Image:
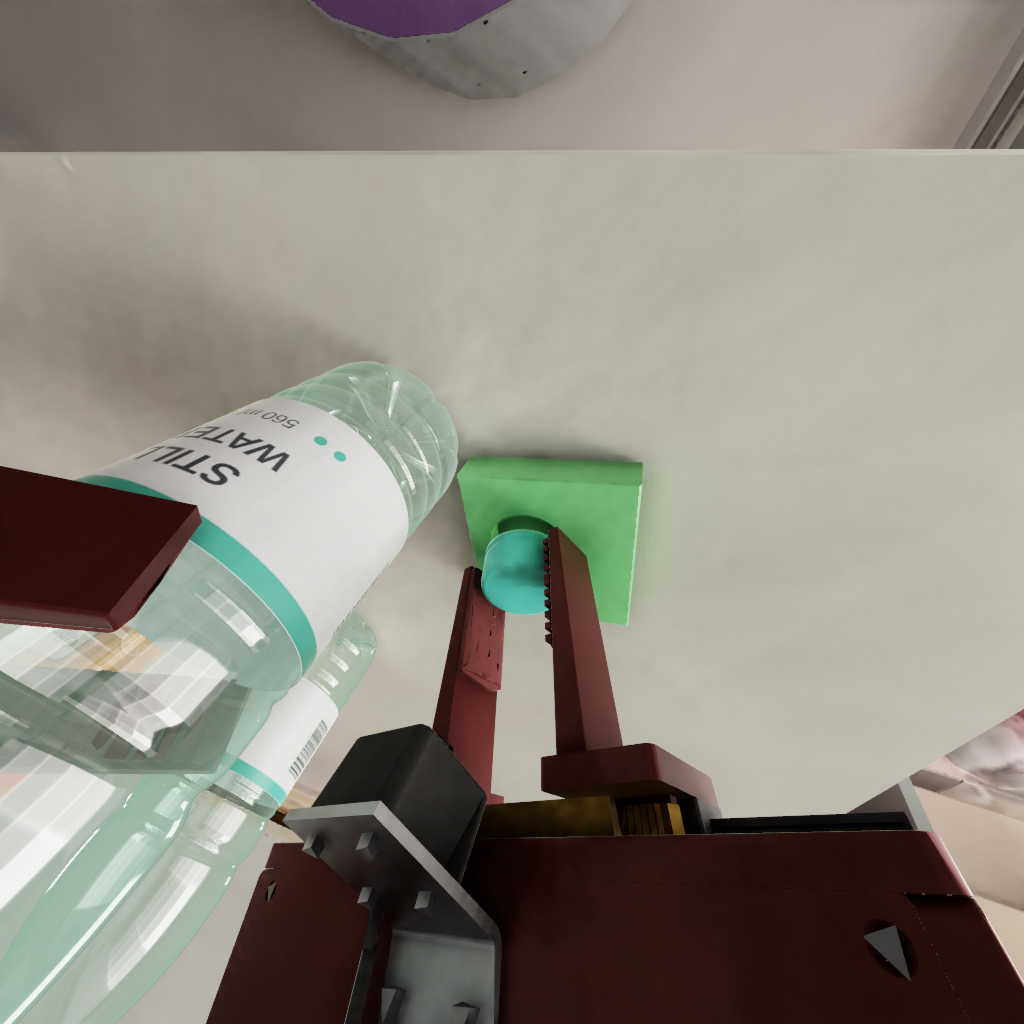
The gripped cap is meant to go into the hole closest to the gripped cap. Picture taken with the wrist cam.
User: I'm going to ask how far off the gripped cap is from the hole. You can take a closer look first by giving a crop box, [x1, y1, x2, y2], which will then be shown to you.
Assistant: [440, 410, 610, 580]
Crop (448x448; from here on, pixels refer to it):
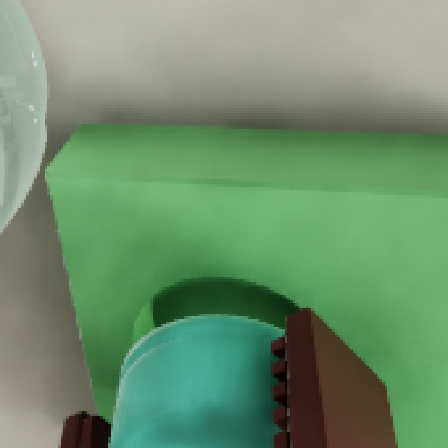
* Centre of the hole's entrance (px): x=232, y=362
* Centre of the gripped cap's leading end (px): x=223, y=392
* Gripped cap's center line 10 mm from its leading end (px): x=219, y=440
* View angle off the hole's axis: 43 degrees
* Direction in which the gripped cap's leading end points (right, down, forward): [0.10, -0.64, 0.76]
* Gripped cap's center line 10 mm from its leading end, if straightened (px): x=207, y=436
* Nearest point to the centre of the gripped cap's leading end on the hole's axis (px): x=222, y=390
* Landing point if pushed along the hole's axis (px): x=234, y=364
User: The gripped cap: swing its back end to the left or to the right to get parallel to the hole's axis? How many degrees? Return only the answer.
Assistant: Left, 11 degrees
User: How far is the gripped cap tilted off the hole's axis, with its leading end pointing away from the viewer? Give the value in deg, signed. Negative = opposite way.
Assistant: -1
